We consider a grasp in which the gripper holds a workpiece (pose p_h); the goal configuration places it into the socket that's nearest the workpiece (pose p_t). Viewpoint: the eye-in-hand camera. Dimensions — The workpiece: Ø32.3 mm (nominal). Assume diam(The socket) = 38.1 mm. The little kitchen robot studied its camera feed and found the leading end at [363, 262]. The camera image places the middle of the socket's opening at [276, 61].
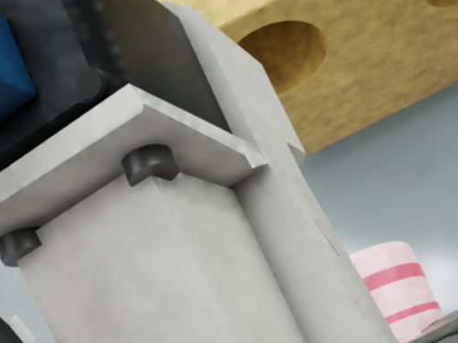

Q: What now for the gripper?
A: It's lined up and straight, so slide it straight in.
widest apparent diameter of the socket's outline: 110 px
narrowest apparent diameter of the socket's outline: 68 px
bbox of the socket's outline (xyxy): [222, 20, 326, 96]
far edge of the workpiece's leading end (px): [368, 272]
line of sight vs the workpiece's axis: 75°
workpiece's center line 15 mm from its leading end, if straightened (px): [382, 304]
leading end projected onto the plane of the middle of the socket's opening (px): [273, 65]
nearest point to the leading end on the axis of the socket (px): [367, 258]
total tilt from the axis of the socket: 1°
